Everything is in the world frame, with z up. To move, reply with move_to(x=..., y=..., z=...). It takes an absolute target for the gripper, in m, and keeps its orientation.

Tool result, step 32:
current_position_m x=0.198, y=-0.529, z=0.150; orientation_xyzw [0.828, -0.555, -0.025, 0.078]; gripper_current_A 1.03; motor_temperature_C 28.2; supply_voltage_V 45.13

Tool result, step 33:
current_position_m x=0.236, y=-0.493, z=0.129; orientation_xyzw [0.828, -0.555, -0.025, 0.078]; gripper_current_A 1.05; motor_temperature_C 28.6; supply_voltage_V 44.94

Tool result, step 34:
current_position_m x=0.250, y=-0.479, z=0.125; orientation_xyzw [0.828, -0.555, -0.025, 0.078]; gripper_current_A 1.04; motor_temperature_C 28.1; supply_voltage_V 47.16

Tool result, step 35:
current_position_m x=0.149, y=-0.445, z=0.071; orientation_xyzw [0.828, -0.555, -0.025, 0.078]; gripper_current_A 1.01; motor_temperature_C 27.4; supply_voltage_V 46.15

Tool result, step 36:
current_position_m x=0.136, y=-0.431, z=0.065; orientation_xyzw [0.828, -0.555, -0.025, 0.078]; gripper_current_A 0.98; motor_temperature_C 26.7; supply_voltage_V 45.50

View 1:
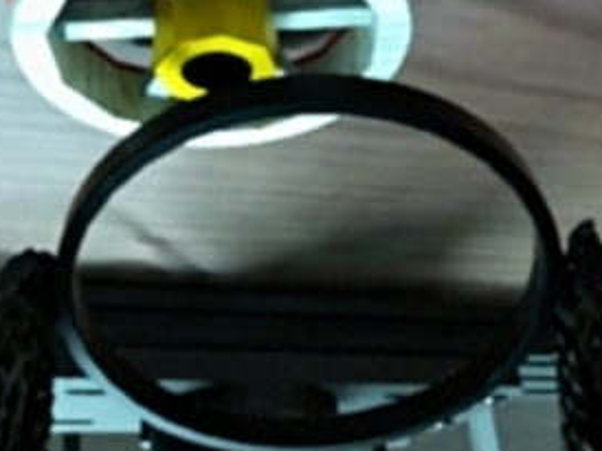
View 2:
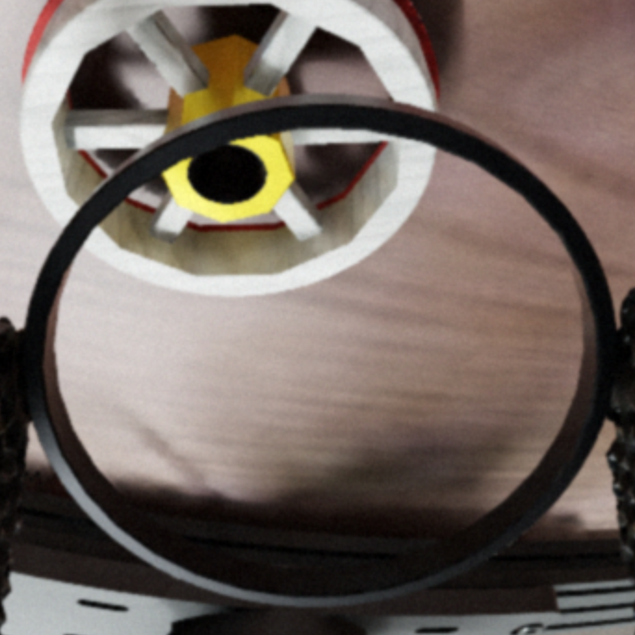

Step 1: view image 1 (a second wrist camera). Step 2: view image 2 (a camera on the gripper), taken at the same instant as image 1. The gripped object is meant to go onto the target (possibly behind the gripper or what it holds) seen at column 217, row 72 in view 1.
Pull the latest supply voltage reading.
45.50 V
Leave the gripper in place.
move_to(x=0.136, y=-0.431, z=0.065)
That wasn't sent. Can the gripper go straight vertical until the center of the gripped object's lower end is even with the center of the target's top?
move_to(x=0.136, y=-0.431, z=0.032)
